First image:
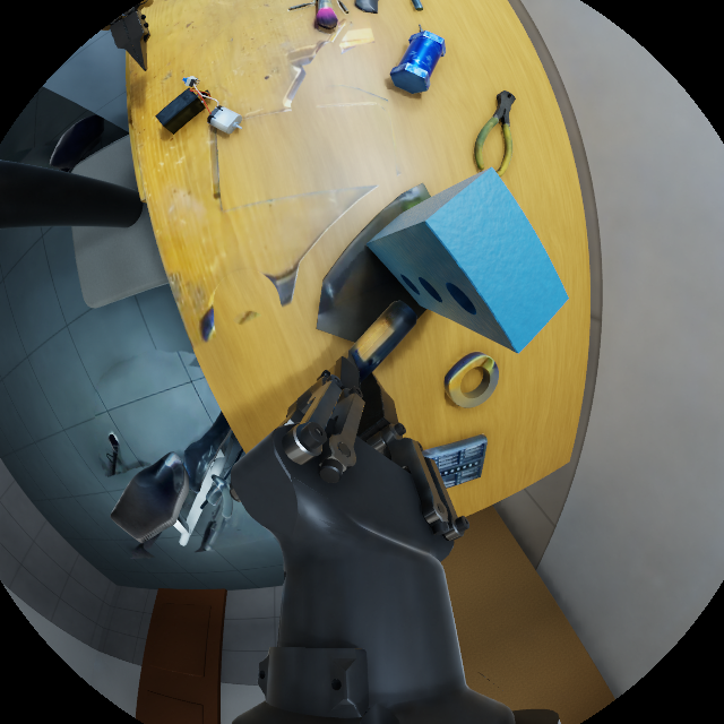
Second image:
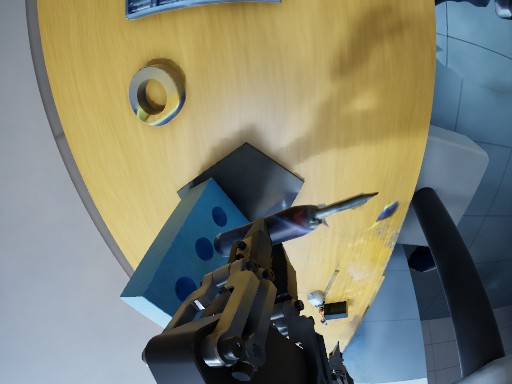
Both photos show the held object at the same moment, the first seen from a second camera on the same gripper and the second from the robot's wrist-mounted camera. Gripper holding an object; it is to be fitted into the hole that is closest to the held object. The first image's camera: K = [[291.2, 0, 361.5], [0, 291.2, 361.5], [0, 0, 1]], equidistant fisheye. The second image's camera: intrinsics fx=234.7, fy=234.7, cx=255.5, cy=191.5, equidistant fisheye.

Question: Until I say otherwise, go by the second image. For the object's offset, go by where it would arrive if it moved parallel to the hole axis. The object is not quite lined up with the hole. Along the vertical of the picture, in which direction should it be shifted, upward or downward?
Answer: Upward

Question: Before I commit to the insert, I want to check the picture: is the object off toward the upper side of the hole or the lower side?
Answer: It's off toward the lower side in the picture.

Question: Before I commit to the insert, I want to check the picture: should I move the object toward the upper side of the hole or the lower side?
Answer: Move it toward the upper side in the picture.

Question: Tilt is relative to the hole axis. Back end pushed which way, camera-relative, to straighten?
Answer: Away from the camera.

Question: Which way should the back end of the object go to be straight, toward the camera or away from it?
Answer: Away from the camera, by 6°.

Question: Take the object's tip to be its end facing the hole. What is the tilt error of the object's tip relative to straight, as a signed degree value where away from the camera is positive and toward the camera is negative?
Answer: +6°
